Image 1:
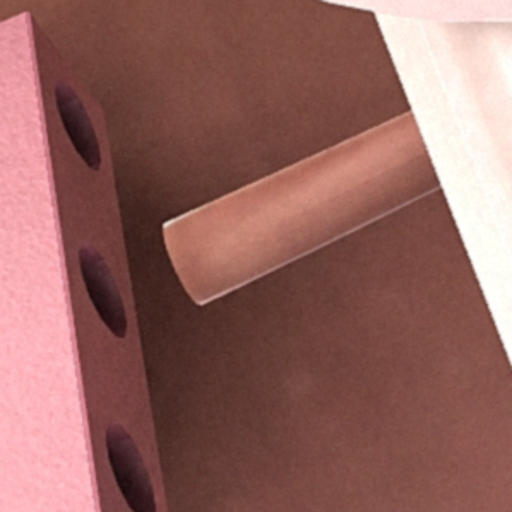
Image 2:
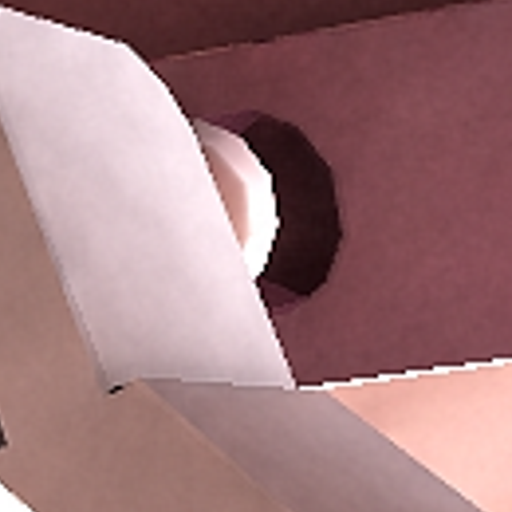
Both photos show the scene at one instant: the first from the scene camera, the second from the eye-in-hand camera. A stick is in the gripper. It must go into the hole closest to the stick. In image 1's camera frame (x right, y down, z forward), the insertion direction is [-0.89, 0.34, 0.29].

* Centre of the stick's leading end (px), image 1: (182, 264)
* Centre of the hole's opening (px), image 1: (103, 289)
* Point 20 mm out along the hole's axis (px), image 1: (239, 236)
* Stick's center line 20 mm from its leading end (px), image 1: (320, 203)
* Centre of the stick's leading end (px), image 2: (192, 213)
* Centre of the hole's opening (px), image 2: (245, 214)
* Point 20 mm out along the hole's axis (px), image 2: (143, 239)
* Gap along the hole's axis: 11.3 mm
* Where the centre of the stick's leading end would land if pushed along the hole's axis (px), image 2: (246, 201)
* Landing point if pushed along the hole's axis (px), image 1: (106, 294)
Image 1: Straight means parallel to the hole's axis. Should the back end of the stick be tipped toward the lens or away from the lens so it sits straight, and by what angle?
Toward the lens, 2°
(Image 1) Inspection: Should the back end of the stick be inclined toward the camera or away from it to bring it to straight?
The back end should be inclined 2° toward the camera.
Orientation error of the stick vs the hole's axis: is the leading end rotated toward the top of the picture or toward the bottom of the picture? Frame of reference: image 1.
Down
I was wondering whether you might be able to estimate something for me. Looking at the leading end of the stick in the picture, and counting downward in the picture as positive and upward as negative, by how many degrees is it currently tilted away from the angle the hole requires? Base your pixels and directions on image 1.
+2°
